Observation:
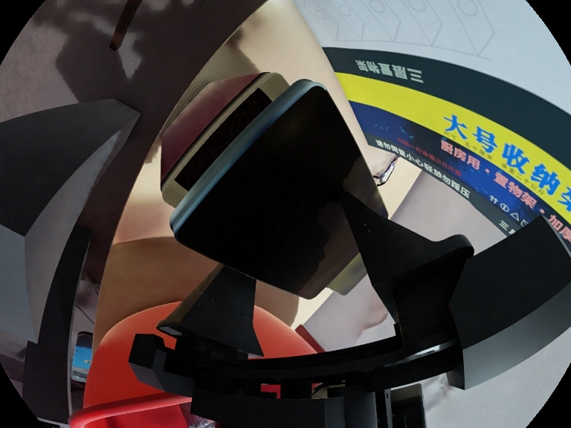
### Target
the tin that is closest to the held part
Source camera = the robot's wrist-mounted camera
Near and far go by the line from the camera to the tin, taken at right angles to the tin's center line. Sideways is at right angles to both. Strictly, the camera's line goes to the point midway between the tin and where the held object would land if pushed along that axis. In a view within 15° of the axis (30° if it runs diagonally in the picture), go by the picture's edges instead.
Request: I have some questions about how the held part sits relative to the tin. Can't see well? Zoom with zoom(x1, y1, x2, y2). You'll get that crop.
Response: zoom(90, 0, 440, 350)
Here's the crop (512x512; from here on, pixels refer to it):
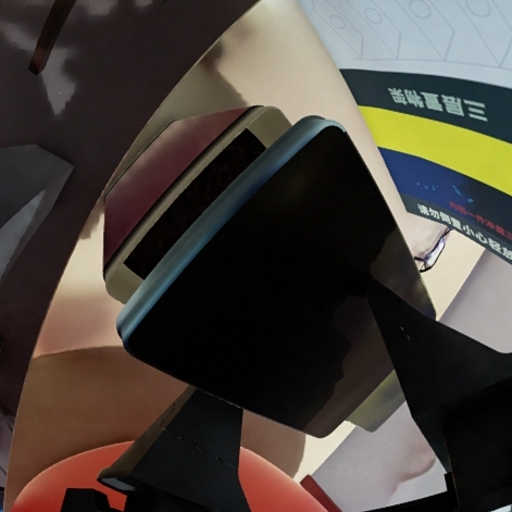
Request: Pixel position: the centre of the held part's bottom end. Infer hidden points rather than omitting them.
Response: (315, 315)
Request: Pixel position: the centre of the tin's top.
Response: (284, 283)
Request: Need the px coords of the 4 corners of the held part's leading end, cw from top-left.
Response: (315, 104), (427, 308), (312, 430), (105, 329)
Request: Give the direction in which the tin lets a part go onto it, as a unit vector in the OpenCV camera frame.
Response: [-0.49, -0.48, 0.73]
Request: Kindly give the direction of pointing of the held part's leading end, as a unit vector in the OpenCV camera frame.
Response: [-0.47, -0.49, 0.74]
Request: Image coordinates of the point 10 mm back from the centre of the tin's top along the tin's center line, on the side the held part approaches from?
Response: (296, 293)
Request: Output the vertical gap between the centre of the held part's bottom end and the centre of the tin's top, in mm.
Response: 20 mm
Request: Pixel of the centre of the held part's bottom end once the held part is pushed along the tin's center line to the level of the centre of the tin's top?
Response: (291, 294)
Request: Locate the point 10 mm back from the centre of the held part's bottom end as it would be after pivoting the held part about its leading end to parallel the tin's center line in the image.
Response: (330, 328)
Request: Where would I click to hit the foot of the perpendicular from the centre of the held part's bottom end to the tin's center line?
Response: (308, 305)
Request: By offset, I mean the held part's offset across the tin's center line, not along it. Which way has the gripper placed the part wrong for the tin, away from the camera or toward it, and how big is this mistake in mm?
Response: Away from the camera, 7 mm.
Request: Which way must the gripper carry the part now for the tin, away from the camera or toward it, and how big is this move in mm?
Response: Toward the camera, 7 mm.
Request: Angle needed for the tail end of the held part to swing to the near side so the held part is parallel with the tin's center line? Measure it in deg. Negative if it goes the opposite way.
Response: -1
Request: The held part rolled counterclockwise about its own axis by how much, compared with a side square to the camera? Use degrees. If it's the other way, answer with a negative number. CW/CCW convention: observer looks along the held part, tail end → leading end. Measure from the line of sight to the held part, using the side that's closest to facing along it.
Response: -1
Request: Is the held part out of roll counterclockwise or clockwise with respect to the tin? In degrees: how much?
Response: 0 deg
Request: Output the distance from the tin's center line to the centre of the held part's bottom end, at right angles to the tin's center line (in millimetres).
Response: 7 mm
